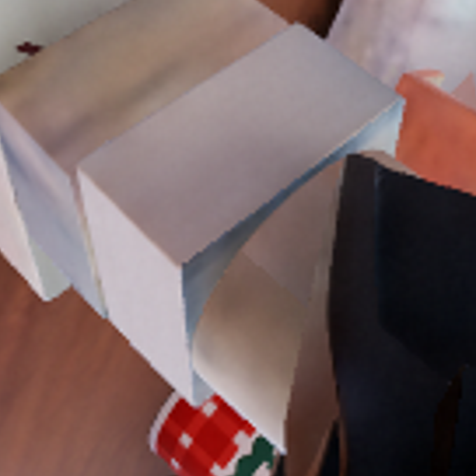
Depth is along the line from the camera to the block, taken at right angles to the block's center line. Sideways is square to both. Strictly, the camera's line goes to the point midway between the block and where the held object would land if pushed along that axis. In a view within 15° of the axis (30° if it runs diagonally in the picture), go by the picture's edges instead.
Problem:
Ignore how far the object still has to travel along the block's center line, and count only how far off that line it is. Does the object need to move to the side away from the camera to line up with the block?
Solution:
Yes
